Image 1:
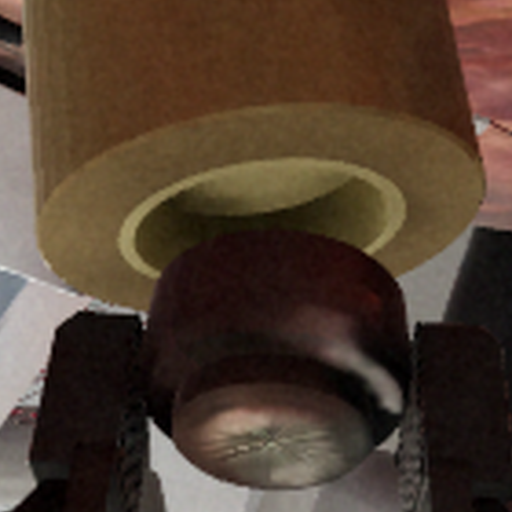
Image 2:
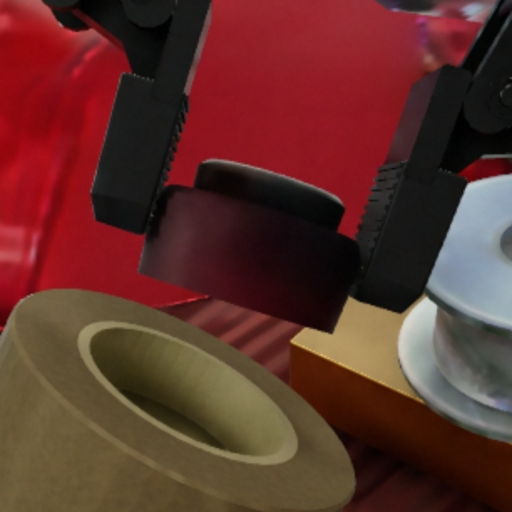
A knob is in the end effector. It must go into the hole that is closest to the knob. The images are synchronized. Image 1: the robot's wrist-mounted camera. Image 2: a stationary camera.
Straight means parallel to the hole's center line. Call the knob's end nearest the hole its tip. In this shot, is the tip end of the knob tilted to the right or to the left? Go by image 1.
It's tilted to the right.
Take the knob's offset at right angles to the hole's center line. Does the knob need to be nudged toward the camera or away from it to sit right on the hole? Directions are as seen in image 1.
Away from it
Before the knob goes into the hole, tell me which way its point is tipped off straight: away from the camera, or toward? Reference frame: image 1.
Away
